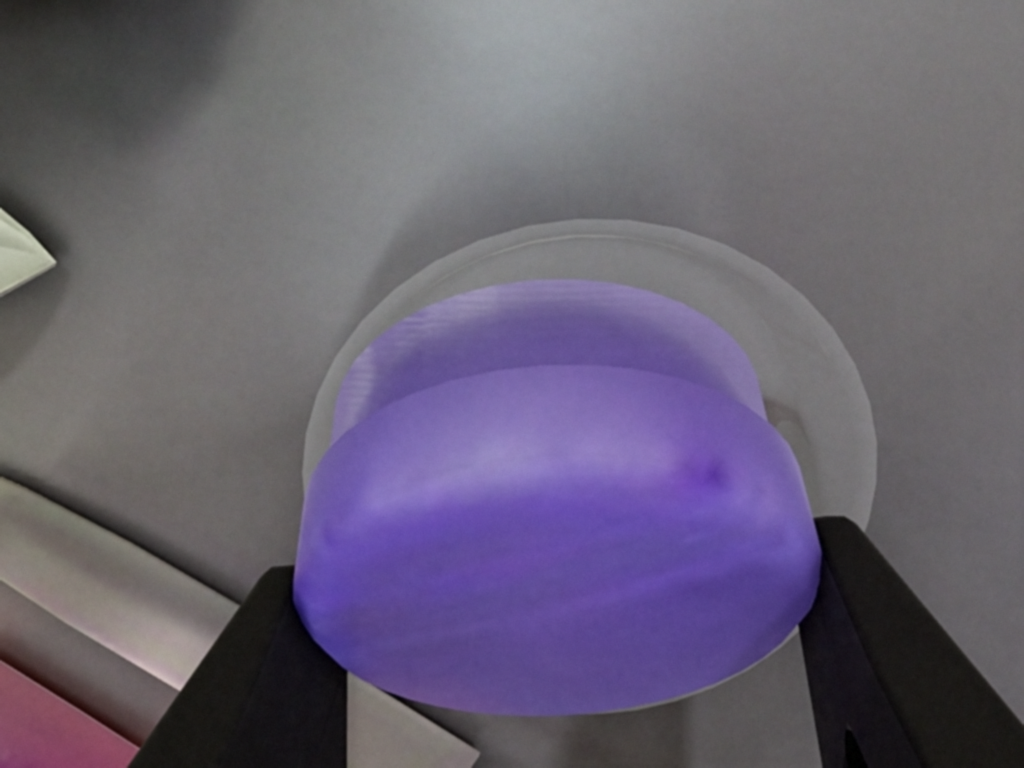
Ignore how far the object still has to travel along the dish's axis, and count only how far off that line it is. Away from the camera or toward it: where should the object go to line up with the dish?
Away from it
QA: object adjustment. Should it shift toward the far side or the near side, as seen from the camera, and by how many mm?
Far side, 14 mm
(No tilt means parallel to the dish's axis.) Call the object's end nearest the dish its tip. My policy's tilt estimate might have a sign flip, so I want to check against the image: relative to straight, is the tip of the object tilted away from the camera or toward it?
The tip is tilted toward the camera.
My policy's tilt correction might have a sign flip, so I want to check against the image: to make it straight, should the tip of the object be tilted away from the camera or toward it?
The tip should be tilted away from the camera.
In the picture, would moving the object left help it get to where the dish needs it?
No
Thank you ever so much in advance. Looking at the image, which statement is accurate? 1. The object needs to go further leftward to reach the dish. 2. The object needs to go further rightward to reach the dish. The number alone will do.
2
